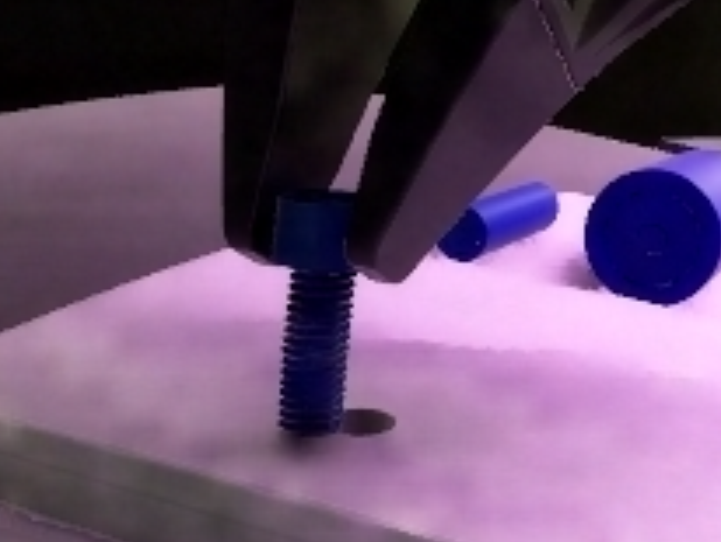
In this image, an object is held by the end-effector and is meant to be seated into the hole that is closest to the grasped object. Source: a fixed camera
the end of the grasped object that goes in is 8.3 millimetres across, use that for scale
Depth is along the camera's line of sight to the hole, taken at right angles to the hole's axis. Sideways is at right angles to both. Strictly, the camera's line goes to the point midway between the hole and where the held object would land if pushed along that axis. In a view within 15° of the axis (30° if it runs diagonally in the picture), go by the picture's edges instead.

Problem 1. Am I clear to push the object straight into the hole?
Not yet. Swing the object's rear end 2° to the left and 4° toward the viewer, pivoting on its bottom. Shift the object 6.4 mm to the right and 5.7 mm away from the viewer. Then guide it straight in.

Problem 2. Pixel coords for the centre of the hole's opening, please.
(360, 421)

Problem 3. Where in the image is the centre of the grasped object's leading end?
(310, 426)

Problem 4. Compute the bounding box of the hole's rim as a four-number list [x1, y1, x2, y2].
[326, 408, 394, 434]

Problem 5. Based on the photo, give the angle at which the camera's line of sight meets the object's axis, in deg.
71°

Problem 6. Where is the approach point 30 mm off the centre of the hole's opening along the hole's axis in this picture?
(378, 190)

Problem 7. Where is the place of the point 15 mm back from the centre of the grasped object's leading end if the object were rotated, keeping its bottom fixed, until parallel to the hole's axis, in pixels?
(314, 309)

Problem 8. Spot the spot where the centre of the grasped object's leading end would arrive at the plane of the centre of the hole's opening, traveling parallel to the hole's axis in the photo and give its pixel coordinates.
(310, 439)
